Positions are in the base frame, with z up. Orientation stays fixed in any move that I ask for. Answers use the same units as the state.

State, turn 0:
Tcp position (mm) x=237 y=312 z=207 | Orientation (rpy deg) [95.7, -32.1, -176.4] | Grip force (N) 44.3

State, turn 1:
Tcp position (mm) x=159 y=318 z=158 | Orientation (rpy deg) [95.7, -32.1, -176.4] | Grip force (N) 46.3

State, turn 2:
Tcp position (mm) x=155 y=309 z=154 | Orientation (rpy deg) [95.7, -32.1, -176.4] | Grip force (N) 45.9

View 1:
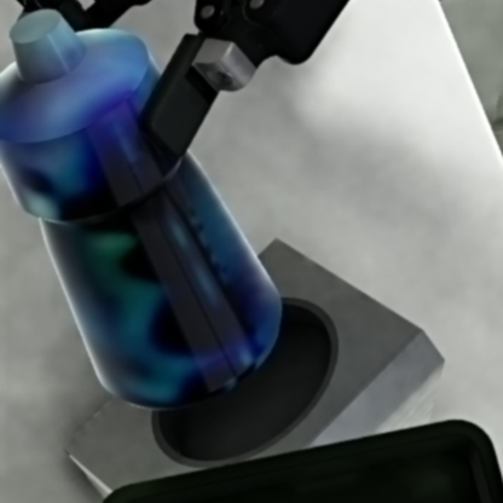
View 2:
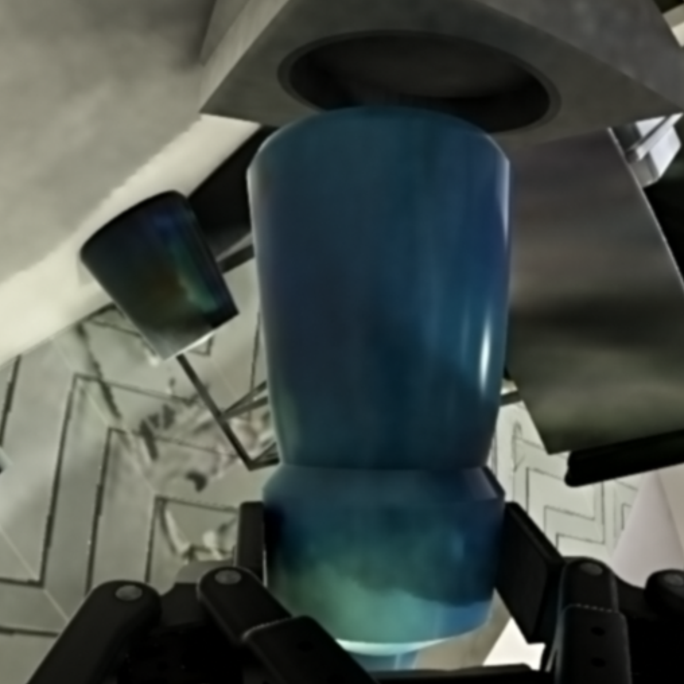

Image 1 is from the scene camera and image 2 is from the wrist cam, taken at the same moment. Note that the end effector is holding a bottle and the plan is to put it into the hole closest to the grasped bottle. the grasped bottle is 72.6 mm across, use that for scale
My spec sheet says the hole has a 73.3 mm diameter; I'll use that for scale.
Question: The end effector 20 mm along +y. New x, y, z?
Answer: x=155 y=329 z=154

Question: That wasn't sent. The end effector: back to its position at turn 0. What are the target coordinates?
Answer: x=237 y=312 z=207
